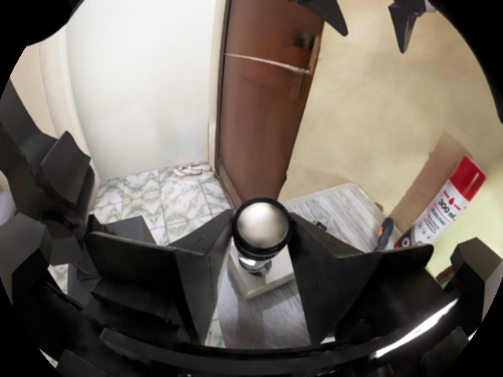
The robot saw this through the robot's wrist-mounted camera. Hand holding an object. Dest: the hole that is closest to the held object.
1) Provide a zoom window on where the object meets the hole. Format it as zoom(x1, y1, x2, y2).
zoom(160, 150, 300, 290)
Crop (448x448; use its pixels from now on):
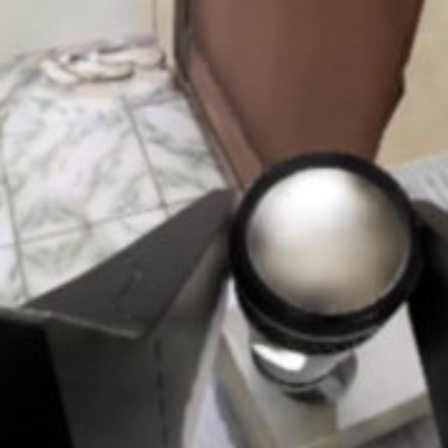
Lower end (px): [294, 350]
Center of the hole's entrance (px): [312, 362]
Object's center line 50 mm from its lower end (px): [305, 314]
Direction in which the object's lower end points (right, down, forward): [-0.05, 0.53, 0.85]
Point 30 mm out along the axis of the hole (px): [328, 319]
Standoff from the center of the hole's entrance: 4.7 mm
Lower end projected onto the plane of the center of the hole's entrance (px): [292, 356]
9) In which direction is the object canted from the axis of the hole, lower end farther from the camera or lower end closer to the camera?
Farther
